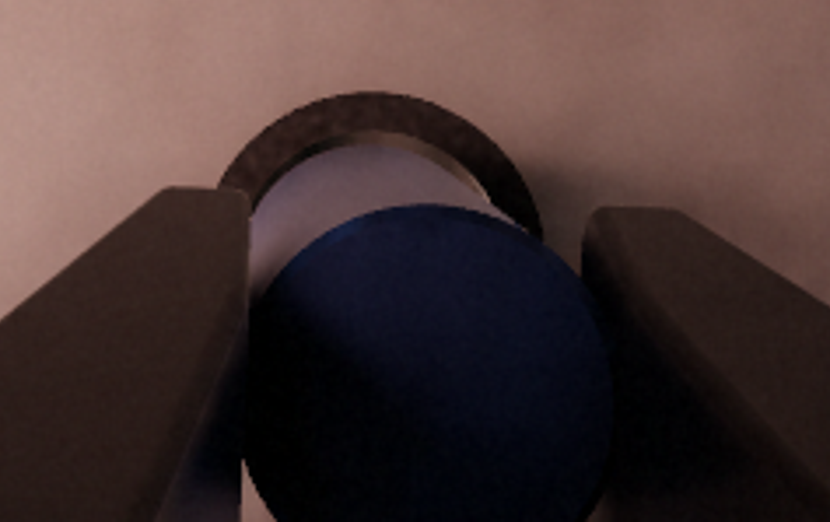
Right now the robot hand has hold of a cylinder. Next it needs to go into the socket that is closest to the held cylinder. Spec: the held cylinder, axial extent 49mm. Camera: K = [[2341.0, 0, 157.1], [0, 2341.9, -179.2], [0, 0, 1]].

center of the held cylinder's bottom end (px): (368, 274)
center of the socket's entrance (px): (371, 267)
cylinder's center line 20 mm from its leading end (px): (389, 313)
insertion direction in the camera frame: [0.01, 0.02, 1.00]
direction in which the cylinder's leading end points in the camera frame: [0.04, 0.09, 1.00]
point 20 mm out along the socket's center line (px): (401, 330)
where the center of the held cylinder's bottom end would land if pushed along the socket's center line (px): (364, 265)
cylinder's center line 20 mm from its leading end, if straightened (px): (398, 340)
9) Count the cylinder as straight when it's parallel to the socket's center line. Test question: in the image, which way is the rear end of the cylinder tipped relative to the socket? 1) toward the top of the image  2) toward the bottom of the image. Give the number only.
1
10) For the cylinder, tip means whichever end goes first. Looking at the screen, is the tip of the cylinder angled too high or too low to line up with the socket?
Too low
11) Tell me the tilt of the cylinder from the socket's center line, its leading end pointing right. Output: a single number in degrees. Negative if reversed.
1.4
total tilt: 4.2°
